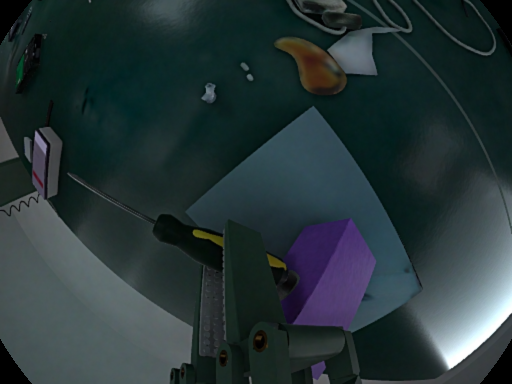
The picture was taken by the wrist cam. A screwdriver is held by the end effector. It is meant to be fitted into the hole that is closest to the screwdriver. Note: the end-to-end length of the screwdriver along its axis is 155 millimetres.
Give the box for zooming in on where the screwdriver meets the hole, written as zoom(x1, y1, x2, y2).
zoom(160, 160, 340, 340)
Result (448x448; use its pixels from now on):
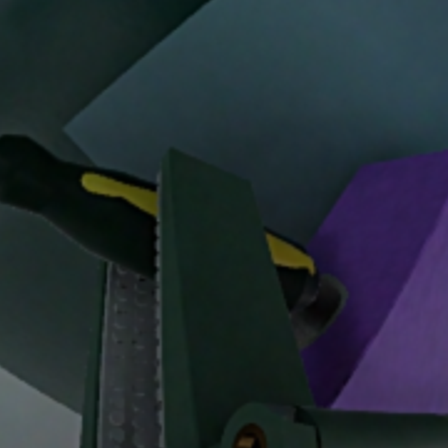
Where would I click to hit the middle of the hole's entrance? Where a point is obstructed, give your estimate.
(300, 313)
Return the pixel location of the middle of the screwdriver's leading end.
(307, 287)
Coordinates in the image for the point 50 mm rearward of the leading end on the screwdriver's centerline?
(153, 231)
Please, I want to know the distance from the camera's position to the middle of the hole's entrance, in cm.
15.7 cm
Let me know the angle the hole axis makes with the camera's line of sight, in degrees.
56 deg
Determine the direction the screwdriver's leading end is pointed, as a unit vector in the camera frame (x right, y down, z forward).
[0.81, 0.46, 0.36]
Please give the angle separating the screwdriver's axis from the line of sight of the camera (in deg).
52 deg
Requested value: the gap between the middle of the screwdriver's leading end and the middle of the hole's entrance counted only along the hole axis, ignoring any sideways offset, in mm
7.6 mm
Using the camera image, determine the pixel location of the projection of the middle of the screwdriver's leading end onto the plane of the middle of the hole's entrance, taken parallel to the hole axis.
(322, 302)
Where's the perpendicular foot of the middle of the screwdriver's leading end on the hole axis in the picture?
(285, 298)
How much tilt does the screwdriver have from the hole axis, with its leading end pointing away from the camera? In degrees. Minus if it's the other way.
+9
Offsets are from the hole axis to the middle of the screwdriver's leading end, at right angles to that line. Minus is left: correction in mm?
-6.9 mm
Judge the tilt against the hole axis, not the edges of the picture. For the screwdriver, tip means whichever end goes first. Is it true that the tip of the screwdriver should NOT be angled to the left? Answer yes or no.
no
